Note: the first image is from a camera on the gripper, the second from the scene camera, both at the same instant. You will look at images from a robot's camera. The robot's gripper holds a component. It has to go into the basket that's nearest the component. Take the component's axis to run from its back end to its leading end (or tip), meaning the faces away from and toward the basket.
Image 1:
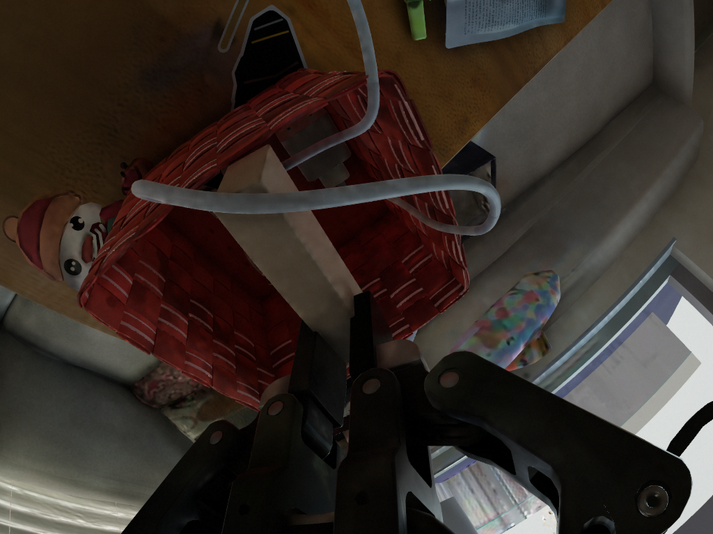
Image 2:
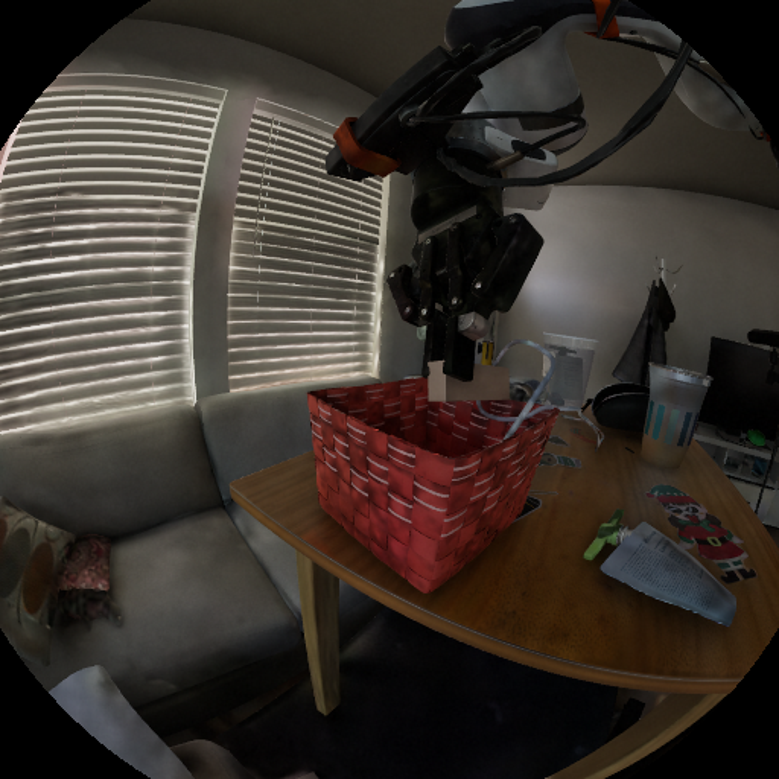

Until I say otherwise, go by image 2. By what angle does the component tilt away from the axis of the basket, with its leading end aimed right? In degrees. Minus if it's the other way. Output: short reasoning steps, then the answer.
Leading end at [473, 400]
10 mm back along its center line: [473, 386]
If it were straight, that would be at [475, 386]
The difference has a component of 1.6 px left
At about 1.44 px/mm, that's 1.6 / 1.44 = 1.1 mm
Its back end leans asin(1.1 / 10) = 6° that way, so its leading end points right
So: 6
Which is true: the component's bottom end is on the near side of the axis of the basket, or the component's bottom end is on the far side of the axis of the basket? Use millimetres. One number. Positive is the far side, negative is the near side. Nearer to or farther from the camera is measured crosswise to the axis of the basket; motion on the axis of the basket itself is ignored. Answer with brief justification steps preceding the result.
Image 2: leading end at [473, 400], basket at [435, 413]
Image 1: leading end at [308, 244], basket at [308, 288]
Let g be the gap along the axis, d the offset away from image 2's camera, and s the offset to the right in image 2
s ≈ 24.6 mm
In image 2 it looks 11.1 mm out along the axis: 0.96 g + 0.29 d - 0.02 s = 11.1
In image 1 it looks 5.7 mm across the axis (right is positive): -0.78 d + 0.63 s = 5.7
Solving: g = 8.3 mm, d = 12.6 mm
So: 12.6
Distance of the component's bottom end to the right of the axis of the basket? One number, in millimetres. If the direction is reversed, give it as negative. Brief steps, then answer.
Leading end at [473, 400], basket at [435, 413]
Gap along the axis ≈ 8.3 mm
Pushed straight in, it lands at [472, 411]
Its miss has a component of 36.0 px right
Scale that way ≈ 1.46 px/mm
Offset = 36.0 / 1.46 = 24.7 mm
So: 24.7
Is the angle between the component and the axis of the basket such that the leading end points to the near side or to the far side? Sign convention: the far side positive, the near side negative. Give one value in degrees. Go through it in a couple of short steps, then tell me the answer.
If it were straight, the component would be seen about 76° from end-on
It's seen about 89° from end-on
Its back end leans 89 - 76 = 13° to the far side, so its leading end points to the near side
So: -13
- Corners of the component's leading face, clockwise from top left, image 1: [227, 166], [269, 142], [370, 303], [337, 316]
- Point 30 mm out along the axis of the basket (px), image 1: [332, 343]
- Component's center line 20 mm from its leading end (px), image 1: [309, 284]
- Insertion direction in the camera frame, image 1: [-0.37, -0.60, 0.71]
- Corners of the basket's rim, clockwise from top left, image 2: [306, 402], [429, 384], [558, 420], [449, 478]
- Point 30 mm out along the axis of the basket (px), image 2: [439, 368]
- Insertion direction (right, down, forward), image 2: [-0.05, 0.97, 0.23]
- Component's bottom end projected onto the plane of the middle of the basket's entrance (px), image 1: [302, 232]
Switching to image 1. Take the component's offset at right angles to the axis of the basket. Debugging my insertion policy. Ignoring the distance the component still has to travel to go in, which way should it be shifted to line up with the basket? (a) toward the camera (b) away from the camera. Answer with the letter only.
b
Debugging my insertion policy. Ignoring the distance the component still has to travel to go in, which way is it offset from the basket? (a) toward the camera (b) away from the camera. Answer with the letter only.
a
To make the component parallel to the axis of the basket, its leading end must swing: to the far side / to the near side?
Near side
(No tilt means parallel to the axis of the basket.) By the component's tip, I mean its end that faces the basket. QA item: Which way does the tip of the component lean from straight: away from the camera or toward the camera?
The tip leans 4° away from the camera.
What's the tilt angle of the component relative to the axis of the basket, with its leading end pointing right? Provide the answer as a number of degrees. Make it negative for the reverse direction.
14
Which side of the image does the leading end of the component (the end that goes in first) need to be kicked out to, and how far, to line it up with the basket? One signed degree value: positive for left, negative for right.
14°
